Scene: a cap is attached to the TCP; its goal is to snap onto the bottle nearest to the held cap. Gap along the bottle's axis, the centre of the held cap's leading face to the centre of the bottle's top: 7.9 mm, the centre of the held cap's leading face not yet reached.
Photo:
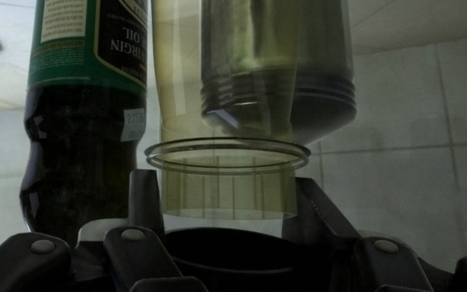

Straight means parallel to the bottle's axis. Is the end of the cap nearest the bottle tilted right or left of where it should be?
right
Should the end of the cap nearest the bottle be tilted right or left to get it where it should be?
left
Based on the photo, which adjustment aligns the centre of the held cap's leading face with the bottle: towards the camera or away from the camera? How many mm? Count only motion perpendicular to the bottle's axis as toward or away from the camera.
Can't tell exactly from this view: probably between 7 mm towards and 6 mm away. A closer look or another angle would help.
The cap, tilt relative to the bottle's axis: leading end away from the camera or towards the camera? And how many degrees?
Towards, 17°
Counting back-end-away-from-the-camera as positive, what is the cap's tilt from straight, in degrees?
17 degrees
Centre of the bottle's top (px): (226, 214)
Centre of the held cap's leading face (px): (228, 246)
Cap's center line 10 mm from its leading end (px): (226, 286)
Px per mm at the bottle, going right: 3.9
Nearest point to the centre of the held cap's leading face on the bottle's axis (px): (227, 246)
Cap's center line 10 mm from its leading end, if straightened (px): (229, 288)
